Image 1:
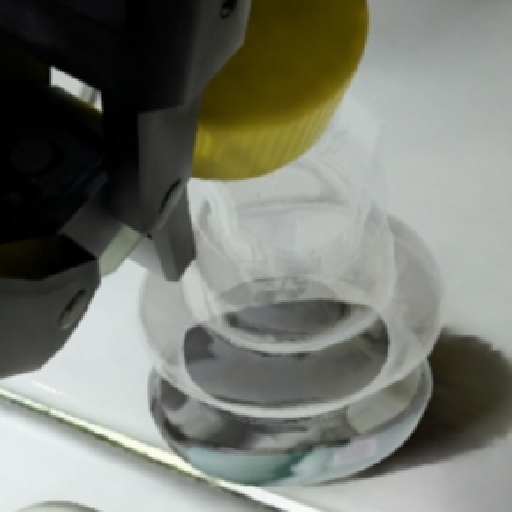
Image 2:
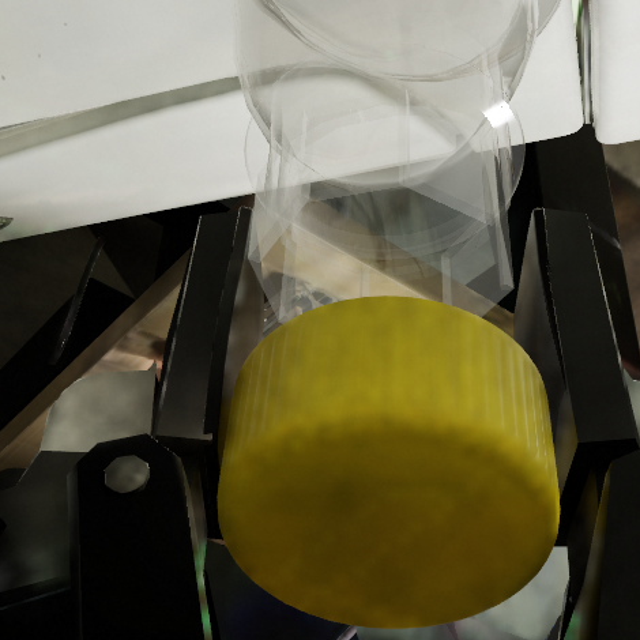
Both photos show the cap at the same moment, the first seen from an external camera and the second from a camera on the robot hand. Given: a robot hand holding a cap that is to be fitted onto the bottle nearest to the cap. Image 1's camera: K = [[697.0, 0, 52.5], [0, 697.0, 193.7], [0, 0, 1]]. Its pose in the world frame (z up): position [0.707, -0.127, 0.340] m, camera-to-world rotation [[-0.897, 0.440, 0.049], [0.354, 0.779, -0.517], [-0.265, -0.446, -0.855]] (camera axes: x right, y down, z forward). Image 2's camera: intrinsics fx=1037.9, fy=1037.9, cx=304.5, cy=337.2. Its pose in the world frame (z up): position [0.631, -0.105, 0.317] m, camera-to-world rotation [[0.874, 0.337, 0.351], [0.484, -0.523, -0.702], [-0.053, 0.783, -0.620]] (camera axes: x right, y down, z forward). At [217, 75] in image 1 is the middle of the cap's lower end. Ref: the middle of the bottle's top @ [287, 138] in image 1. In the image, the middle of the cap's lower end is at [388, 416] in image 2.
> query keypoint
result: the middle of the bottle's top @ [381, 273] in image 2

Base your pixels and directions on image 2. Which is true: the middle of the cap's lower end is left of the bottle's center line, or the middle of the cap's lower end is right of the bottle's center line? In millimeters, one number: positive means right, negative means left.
0.8

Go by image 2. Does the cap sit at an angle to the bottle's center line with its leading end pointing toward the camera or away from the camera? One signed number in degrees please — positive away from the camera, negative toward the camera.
11

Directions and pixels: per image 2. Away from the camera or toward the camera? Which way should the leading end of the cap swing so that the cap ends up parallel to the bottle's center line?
toward

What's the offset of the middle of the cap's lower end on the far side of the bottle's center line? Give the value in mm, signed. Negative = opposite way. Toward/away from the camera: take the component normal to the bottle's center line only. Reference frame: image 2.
11.1

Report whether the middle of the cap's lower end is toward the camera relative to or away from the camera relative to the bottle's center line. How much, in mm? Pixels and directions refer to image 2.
away, 11.1 mm
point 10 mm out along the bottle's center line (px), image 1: [289, 102]
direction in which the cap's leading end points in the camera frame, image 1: [0.12, 0.37, 0.92]
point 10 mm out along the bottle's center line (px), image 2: [381, 345]
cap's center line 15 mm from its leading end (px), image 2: [386, 522]
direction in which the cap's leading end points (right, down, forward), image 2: [0.07, -0.66, 0.75]
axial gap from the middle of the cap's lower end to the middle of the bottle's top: 11.3 mm
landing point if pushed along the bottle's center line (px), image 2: [388, 336]
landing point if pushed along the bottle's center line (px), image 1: [222, 115]
